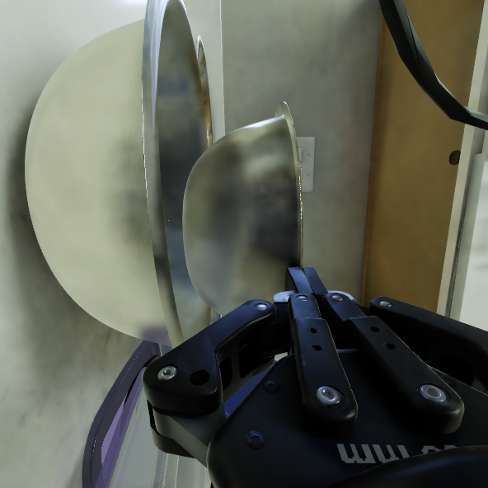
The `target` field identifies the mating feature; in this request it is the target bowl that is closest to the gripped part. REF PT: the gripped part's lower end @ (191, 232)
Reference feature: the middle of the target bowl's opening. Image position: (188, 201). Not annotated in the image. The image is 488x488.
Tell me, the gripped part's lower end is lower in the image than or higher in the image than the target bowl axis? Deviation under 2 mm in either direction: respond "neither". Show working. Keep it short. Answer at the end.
Leading end at (191, 232), target bowl at (188, 201)
Gap along the axis ≈ 2.4 mm
Pushed straight in, it lands at (189, 232)
Its miss has a component of 32.0 px down in the image
Scale that way ≈ 1.16 px/mm
Offset = 32.0 / 1.16 = 27.6 mm
Answer: lower
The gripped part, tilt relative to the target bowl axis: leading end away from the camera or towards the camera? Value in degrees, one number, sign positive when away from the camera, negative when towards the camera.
1
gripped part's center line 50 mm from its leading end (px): (248, 231)
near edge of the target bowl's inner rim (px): (143, 186)
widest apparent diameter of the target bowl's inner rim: 337 px
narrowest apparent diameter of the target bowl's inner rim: 59 px
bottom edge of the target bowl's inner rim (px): (195, 336)
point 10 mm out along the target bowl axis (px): (199, 200)
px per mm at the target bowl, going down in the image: 1.2
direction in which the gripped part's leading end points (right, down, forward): [-1.00, 0.03, -0.02]
